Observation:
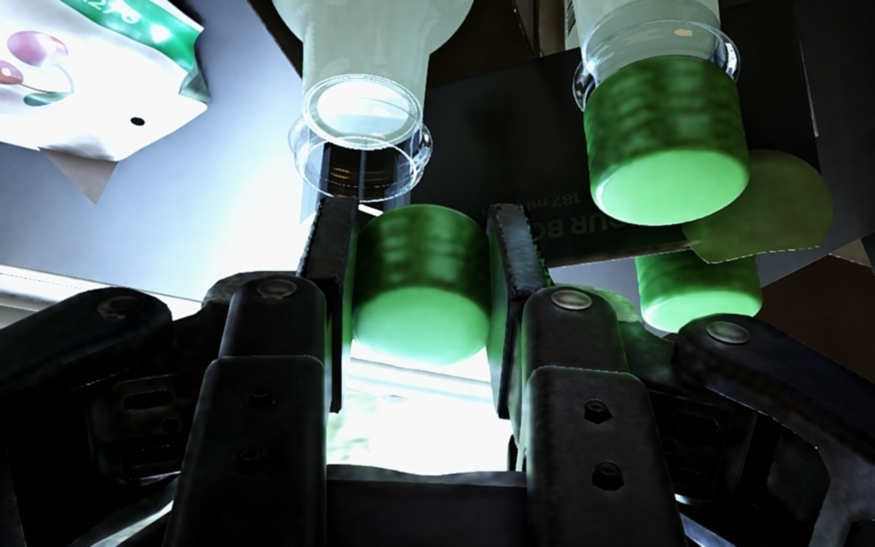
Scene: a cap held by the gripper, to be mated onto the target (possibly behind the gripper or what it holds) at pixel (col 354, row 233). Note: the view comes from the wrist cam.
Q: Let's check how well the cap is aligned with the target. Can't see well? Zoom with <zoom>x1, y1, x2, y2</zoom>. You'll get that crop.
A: <zoom>230, 10, 630, 410</zoom>
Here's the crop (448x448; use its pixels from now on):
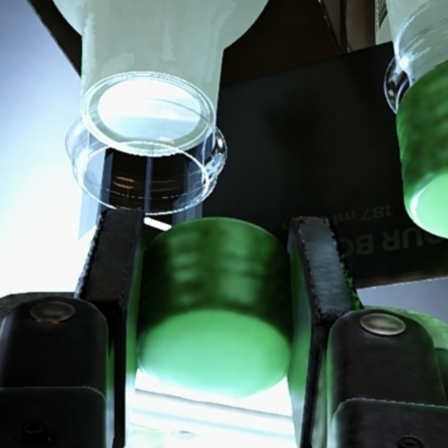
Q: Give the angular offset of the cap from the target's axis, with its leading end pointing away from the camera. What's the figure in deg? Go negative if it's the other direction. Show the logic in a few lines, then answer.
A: Leading end at (216, 270)
10 mm back along its center line: (215, 318)
If it were straight, that would be at (215, 327)
The difference has a component of 6.8 px toward the camera
At about 2.7 px/mm, that's 6.8 / 2.7 = 2.5 mm
Its rear end leans asin(2.5 / 10) = 14° that way, so its leading end points away from the camera
Answer: 14
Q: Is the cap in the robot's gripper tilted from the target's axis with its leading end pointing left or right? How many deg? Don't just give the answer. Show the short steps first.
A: Leading end at (216, 270)
10 mm back along its center line: (215, 318)
If it were straight, that would be at (215, 327)
The difference has a component of 1.1 px left
At about 6.43 px/mm, that's 1.1 / 6.43 = 0.2 mm
Its rear end leans asin(0.2 / 10) = 1° that way, so its leading end points right
Answer: Right, 1 degree
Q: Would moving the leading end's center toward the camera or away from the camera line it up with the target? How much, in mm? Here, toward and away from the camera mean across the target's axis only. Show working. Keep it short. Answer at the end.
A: Leading end at (216, 270), target at (139, 249)
Gap along the axis ≈ 4.8 mm
Pushed straight on, it lands at (217, 244)
Its miss has a component of 8.3 px toward the camera
Scale that way ≈ 2.98 px/mm
Offset = 8.3 / 2.98 = 2.8 mm
Answer: Away, 2.8 mm
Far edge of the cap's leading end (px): (211, 320)
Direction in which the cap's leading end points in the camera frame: [0.01, -0.75, 0.66]
